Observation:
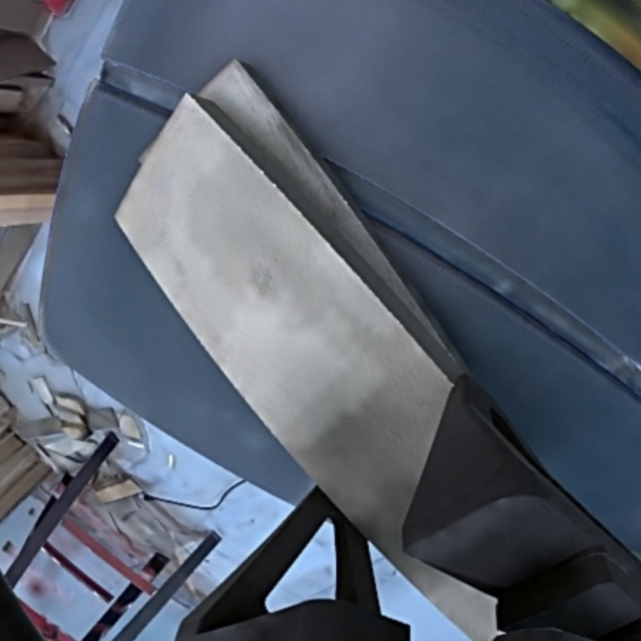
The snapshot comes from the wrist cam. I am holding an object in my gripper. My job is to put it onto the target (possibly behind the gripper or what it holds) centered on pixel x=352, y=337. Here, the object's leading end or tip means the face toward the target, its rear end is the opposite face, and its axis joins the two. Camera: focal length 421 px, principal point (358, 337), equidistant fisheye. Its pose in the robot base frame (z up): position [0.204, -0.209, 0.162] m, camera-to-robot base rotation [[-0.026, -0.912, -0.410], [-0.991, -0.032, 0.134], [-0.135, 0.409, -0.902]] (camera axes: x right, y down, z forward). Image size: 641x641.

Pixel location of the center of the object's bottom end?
(365, 390)

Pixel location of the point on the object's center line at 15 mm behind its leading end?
(348, 406)

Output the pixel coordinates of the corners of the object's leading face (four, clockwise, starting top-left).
(214, 101), (625, 573), (497, 630), (141, 216)

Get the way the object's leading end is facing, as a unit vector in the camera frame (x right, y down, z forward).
[0.36, -0.22, 0.91]

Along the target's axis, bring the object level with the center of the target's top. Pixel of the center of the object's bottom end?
(376, 344)

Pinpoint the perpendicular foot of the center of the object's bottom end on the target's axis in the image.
(336, 381)

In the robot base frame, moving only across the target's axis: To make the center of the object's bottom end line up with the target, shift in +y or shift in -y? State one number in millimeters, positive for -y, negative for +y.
-9.8

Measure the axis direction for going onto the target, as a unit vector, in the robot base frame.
[0.00, 0.00, -1.00]

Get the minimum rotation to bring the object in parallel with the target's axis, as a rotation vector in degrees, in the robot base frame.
[14, -11, 0]

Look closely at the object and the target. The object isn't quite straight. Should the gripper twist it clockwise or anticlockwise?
clockwise

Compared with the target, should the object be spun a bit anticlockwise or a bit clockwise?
clockwise

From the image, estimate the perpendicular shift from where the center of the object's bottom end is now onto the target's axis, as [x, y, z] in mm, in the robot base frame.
[3.0, 9.8, 0.0]

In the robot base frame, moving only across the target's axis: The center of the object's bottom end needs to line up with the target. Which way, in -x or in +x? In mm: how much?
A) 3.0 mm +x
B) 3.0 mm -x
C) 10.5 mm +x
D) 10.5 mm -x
A

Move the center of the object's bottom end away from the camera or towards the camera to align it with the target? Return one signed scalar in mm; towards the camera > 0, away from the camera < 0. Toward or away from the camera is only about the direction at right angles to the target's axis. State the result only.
0.2

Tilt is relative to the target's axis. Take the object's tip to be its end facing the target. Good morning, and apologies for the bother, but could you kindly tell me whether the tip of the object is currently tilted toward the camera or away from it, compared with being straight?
Away

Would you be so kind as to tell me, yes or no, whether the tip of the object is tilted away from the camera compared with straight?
Yes

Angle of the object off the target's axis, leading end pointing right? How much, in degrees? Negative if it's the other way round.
16

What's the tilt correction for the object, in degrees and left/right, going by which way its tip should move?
16° left

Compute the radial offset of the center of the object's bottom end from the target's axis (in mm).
10.3 mm
